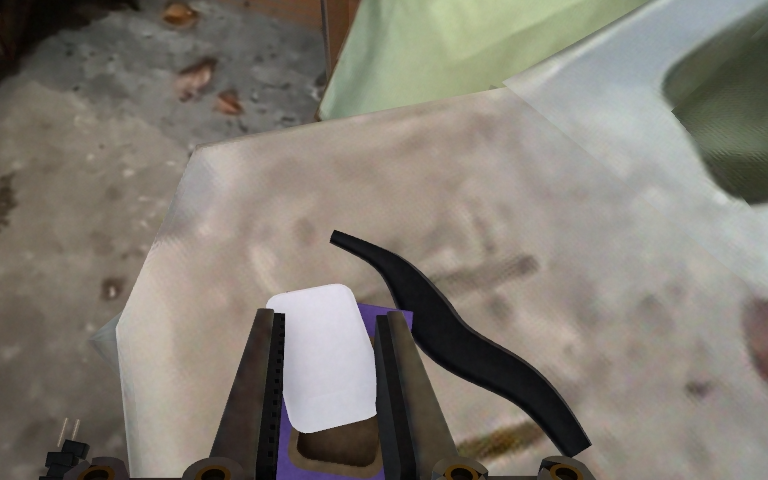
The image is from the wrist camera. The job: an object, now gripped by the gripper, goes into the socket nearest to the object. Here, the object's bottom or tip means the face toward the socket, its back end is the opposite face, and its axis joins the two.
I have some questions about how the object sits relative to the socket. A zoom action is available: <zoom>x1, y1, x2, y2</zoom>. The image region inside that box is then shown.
<zoom>180, 190, 470, 480</zoom>
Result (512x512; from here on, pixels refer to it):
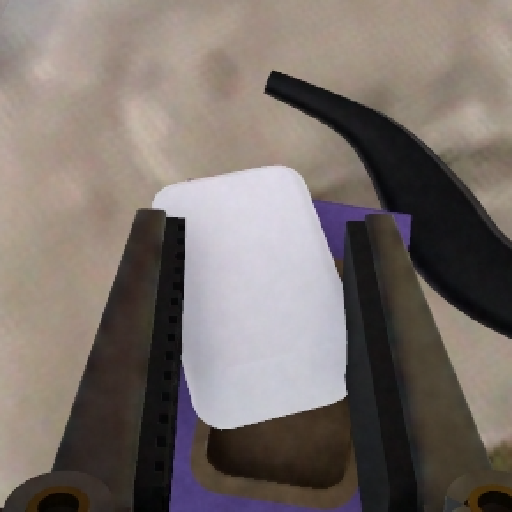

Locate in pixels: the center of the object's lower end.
x=250, y=315

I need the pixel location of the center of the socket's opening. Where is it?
x=290, y=372

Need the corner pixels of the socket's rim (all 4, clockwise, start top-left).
x=239, y=259, x=373, y=281, x=345, y=493, x=200, y=470

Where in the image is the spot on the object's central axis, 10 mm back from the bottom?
x=252, y=282

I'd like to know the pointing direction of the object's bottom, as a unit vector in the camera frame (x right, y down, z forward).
[-0.11, 0.66, 0.74]

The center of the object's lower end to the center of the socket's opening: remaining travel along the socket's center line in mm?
Can't tell exactly when looking along the axis: probably 21 to 46 mm. A look from the side would settle it.

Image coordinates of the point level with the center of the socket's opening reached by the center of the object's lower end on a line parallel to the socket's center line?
x=246, y=367

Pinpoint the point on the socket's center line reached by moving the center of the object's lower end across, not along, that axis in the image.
x=300, y=321

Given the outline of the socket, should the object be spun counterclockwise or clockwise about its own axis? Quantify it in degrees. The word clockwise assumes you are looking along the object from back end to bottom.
24° clockwise

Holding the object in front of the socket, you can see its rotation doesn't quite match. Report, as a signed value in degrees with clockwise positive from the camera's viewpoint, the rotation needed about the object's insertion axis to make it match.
+24 degrees

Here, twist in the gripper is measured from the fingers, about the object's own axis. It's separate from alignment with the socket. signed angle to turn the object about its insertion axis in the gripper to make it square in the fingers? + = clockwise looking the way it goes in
+15°

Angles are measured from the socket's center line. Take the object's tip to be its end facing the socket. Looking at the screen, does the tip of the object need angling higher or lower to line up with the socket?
Higher

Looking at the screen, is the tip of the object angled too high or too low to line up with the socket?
Too low

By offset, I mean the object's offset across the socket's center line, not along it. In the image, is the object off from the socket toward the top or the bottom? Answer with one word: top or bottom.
top

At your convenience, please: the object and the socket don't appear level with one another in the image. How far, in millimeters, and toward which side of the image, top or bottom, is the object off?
Toward the top, 1 mm

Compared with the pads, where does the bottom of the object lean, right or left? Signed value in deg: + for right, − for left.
0
